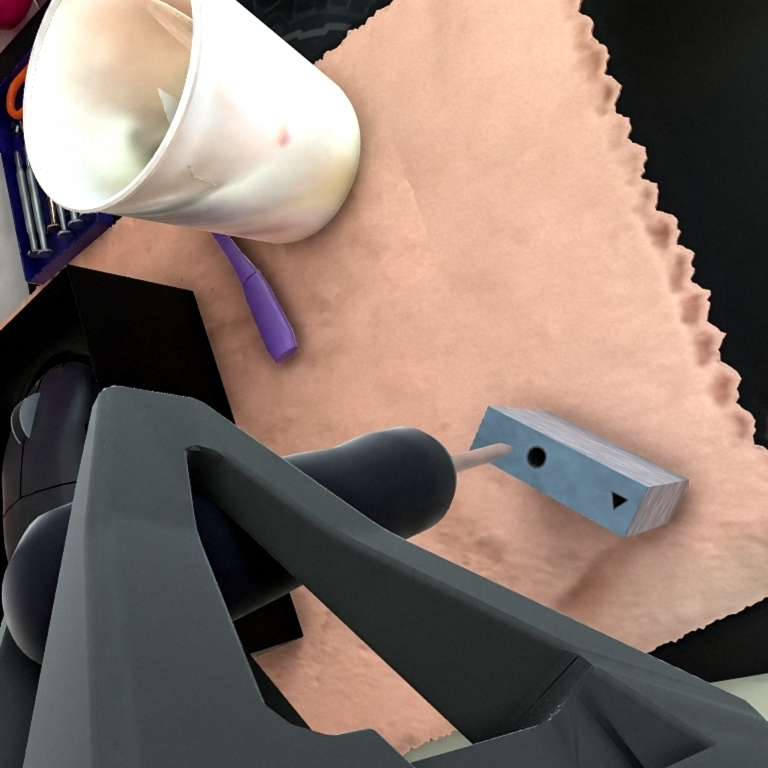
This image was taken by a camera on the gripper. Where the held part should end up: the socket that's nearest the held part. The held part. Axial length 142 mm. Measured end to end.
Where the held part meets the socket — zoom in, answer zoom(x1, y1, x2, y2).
zoom(440, 390, 560, 510)
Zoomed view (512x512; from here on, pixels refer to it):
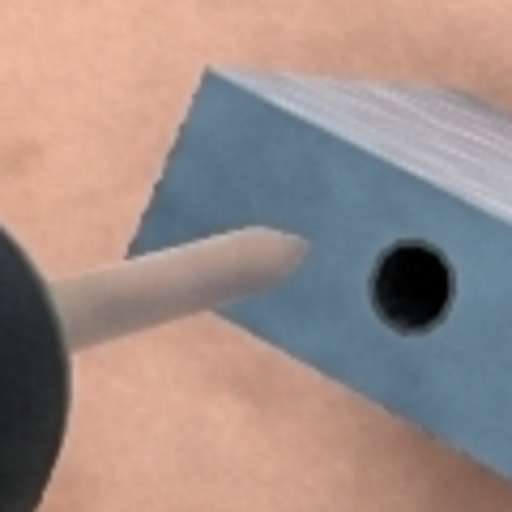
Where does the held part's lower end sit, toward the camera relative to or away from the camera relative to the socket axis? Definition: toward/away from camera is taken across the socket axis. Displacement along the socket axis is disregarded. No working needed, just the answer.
Away
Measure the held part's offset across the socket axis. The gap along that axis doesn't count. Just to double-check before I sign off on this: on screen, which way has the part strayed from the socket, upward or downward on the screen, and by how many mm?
Upward, 2.7 mm
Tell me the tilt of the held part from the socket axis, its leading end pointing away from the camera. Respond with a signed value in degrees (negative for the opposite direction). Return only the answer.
5
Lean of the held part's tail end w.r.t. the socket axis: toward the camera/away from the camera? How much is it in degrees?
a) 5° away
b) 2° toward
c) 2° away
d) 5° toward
d
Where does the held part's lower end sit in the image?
[301, 246]
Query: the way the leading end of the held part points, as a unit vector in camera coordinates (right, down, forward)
[0.49, -0.04, 0.87]
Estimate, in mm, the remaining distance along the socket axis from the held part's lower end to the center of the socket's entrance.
13.5 mm
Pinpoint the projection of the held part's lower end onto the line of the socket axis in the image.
[325, 290]
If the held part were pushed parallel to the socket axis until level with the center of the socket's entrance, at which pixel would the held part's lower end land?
[388, 245]
